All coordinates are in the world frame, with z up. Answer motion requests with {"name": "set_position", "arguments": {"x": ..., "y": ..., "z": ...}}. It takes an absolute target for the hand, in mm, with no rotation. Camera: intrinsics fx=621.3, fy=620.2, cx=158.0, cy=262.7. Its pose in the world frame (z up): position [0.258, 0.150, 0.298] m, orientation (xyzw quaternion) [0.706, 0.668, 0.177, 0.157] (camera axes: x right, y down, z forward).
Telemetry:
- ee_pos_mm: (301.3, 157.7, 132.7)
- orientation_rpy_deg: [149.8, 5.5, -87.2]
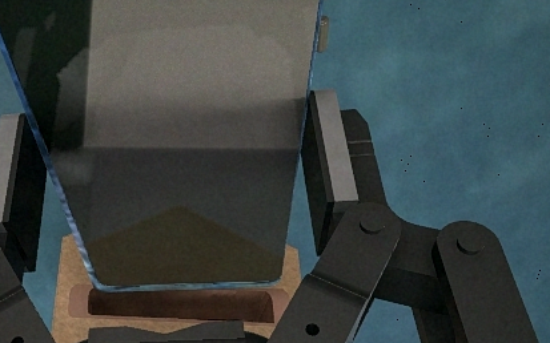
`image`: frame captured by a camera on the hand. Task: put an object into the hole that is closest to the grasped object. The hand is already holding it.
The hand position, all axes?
(301.3, 157.7, 132.7)
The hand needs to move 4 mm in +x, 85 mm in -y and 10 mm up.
{"name": "set_position", "arguments": {"x": 305.3, "y": 72.7, "z": 142.7}}
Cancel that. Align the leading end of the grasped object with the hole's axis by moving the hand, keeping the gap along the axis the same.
{"name": "set_position", "arguments": {"x": 301.0, "y": 157.8, "z": 132.2}}
